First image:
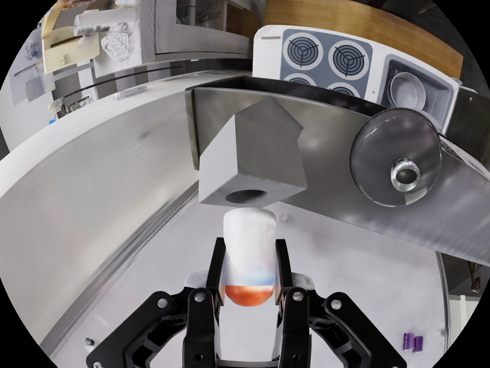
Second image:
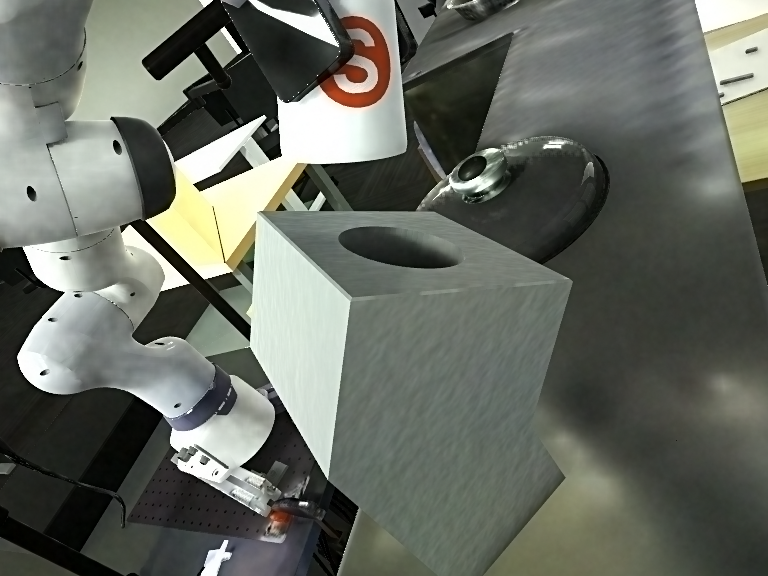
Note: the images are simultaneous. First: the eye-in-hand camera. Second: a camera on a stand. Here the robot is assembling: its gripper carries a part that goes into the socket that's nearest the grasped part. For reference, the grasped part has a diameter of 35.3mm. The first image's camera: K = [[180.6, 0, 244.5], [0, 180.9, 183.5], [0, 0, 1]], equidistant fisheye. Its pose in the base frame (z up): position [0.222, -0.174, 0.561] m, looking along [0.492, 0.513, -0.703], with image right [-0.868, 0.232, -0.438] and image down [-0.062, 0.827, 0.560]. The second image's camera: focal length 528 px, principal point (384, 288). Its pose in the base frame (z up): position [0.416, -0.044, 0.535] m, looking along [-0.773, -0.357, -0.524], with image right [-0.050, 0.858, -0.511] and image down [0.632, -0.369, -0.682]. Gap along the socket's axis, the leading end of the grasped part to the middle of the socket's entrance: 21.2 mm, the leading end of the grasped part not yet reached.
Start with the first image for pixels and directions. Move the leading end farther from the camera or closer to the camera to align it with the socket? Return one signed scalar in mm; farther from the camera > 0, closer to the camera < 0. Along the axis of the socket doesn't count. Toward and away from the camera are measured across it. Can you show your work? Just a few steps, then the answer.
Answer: The first image: leading end at (249, 217), socket at (247, 197)
The second image: leading end at (345, 154), socket at (401, 245)
Let g be the gap along the axis, d the offset away from the first image's camera, and s the offset to the right in the first image
s ≈ 0.8 mm
In the first image it looks 13.7 mm out along the axis: 0.95 g + 0.3 d = 13.7
In the second image it looks -19.9 mm across the axis (right is positive): 0.93 d + 0.36 s = -19.9
Solving: g = 21.3 mm, d = -21.7 mm
Answer: 21.7
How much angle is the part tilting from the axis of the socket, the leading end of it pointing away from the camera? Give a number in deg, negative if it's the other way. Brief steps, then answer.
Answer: If it were straight, the part would be seen about 79° from end-on
It's seen about 69° from end-on
Its back end leans 79 - 69 = 10° closer to the camera, so its leading end points farther from the camera
Answer: 10
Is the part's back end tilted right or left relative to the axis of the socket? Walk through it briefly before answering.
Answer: Leading end at (249, 217)
50 mm back along its center line: (249, 293)
If it were straight, that would be at (255, 291)
The difference has a component of 6.2 px left
At about 1.61 px/mm, that's 6.2 / 1.61 = 3.9 mm
Its back end leans asin(3.9 / 50) = 4° that way, so its leading end points right
Answer: left
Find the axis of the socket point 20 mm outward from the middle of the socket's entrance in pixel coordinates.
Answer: (249, 221)
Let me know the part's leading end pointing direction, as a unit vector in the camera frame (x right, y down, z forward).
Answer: [0.01, -0.85, 0.53]
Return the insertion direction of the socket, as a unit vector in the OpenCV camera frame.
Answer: [-0.07, -0.92, 0.37]
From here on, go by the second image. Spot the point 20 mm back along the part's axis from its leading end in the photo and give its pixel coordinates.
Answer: (339, 78)
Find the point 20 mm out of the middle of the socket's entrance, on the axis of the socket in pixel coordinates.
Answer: (413, 174)
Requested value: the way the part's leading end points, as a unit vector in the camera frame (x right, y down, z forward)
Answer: [0.05, 0.93, 0.37]
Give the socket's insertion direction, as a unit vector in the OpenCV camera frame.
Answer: [-0.14, 0.92, 0.37]
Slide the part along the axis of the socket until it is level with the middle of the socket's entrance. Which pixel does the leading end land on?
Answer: (337, 226)
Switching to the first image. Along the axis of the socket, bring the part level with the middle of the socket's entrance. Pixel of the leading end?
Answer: (247, 188)
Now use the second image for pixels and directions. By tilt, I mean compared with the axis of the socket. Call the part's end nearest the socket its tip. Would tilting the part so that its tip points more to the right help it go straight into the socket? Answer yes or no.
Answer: no
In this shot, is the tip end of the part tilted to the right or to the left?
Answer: It's tilted to the right.
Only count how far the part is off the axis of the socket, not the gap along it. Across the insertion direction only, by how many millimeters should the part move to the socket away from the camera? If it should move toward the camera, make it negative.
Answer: -9.7 mm
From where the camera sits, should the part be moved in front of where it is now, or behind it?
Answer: in front
